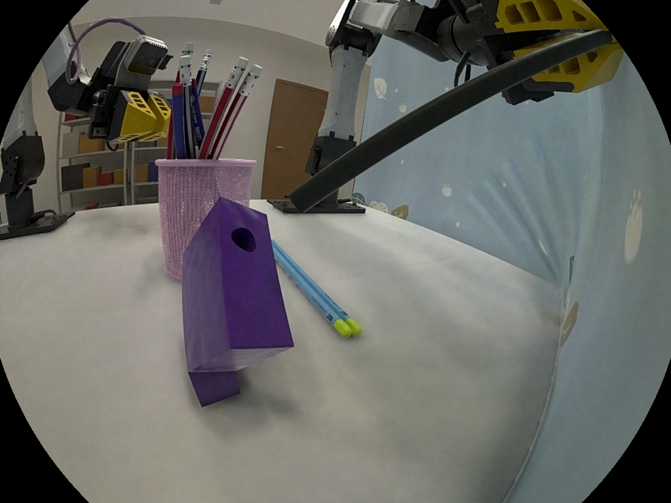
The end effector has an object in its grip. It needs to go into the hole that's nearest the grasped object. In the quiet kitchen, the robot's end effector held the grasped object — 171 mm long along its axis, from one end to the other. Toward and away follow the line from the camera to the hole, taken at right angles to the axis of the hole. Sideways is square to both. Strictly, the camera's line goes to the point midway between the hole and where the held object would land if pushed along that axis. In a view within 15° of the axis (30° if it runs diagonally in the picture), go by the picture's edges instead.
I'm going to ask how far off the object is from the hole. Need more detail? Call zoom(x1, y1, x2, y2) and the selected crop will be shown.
zoom(180, 120, 410, 350)
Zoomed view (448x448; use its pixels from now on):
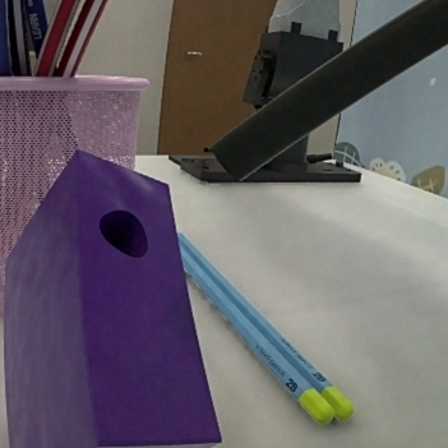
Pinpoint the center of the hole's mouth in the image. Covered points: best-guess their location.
(125, 232)
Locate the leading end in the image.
(228, 160)
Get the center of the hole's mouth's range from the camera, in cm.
8.3 cm
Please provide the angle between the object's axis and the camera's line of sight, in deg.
68.9
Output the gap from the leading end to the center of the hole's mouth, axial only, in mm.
22
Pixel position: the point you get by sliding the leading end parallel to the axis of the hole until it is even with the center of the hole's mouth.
(147, 238)
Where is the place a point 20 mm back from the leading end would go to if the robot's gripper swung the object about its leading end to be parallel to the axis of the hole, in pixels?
(324, 74)
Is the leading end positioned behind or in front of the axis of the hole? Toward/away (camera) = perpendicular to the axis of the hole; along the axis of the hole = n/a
Behind
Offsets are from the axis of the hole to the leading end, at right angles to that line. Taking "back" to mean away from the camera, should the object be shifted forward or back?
forward
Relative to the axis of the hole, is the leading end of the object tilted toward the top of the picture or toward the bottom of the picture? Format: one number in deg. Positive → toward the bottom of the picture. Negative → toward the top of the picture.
-6.3
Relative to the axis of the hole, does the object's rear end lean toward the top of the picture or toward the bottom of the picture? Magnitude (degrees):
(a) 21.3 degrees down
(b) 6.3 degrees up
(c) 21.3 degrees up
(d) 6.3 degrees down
d
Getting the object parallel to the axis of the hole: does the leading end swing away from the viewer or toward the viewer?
Away
